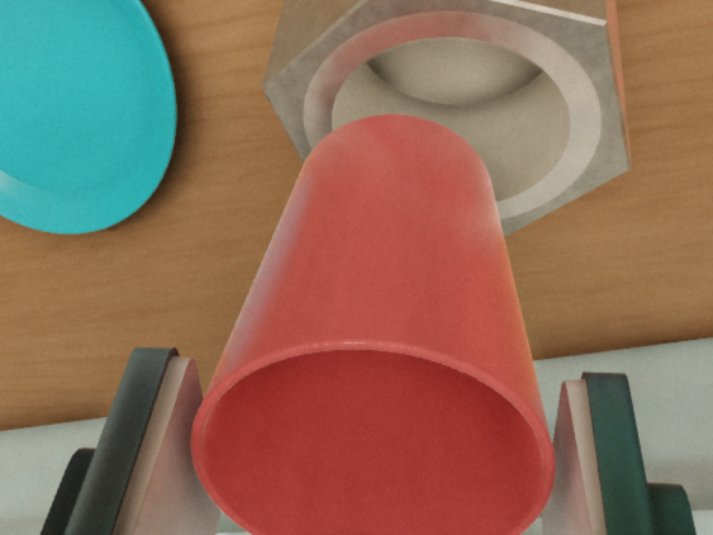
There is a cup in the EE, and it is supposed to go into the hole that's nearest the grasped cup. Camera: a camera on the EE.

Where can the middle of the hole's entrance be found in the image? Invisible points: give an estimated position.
(448, 130)
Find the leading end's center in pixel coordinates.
(394, 197)
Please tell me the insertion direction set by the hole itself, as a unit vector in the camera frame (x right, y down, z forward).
[0.13, -0.78, 0.62]
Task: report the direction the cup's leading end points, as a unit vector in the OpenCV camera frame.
[0.10, -0.62, 0.78]
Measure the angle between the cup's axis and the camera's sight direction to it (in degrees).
36.2°
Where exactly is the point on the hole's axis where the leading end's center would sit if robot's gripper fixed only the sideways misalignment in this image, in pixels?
(445, 174)
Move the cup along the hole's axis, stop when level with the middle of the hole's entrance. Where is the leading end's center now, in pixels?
(399, 154)
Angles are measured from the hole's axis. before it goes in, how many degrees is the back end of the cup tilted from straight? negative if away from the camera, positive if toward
+13.1°
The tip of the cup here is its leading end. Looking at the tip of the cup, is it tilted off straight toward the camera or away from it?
Away
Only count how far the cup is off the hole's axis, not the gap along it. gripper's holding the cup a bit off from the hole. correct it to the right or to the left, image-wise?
to the right
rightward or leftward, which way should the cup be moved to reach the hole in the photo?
rightward
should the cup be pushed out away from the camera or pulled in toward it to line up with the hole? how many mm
pulled in toward the camera, 6.4 mm
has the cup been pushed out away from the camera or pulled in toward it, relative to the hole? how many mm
pushed out away from the camera, 6.4 mm
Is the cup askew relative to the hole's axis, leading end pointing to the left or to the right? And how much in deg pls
Left, 1.3°
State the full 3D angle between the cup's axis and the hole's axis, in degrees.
13.2°
